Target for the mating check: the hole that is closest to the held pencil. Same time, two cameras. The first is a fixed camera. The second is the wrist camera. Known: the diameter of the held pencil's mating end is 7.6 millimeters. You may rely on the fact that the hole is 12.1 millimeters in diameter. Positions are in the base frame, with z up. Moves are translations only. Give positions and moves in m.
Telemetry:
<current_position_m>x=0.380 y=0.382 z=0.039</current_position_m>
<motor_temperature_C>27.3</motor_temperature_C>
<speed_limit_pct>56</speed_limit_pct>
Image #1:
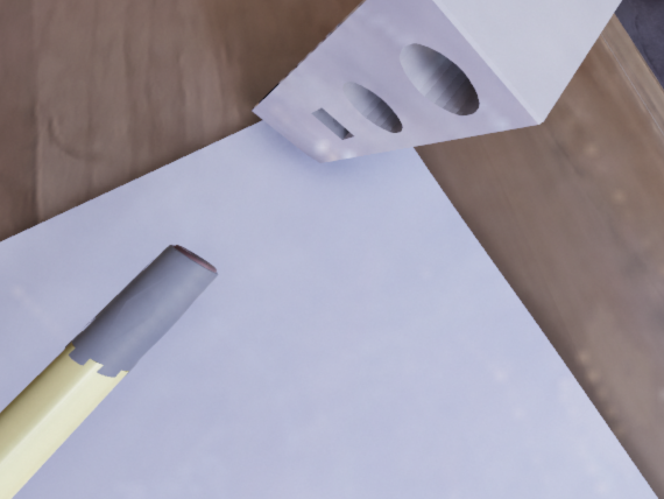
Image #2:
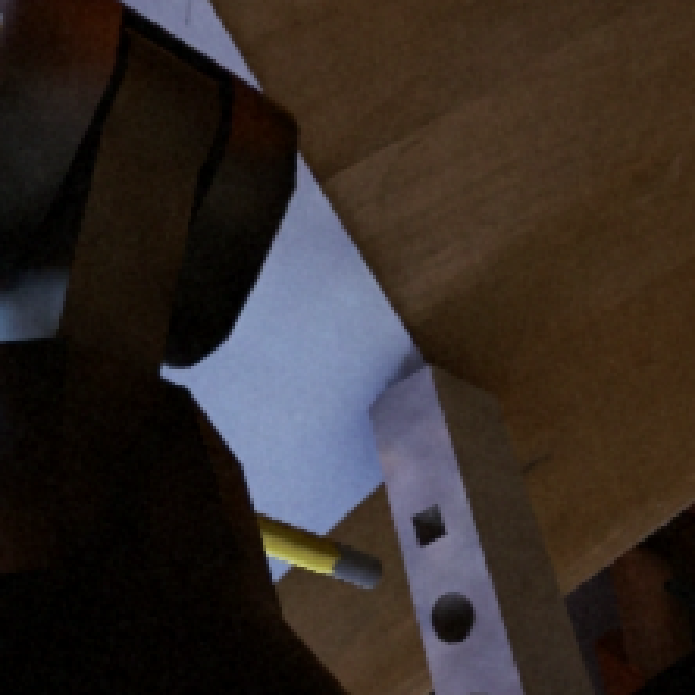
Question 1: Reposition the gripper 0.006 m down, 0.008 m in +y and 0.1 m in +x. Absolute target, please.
x=0.480 y=0.390 z=0.033

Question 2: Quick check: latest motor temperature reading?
27.3 C
